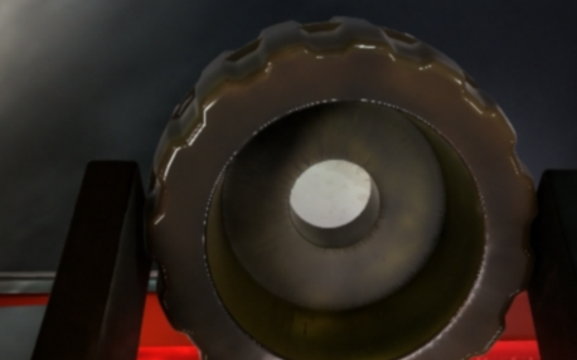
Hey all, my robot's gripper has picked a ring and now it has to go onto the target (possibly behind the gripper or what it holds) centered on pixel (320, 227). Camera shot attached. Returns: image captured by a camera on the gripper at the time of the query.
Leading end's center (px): [328, 186]
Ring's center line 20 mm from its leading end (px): [339, 216]
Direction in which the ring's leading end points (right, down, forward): [-0.07, -0.17, 0.98]
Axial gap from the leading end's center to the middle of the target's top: 0.0079 m
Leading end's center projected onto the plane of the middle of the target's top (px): [325, 176]
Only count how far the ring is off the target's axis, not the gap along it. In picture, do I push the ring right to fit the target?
No
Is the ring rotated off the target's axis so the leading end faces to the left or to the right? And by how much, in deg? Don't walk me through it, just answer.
0°
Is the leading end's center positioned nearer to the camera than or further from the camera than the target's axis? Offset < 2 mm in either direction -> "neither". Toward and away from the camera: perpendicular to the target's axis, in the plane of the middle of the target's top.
Nearer
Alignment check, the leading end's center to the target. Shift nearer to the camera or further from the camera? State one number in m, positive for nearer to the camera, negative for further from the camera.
-0.0098
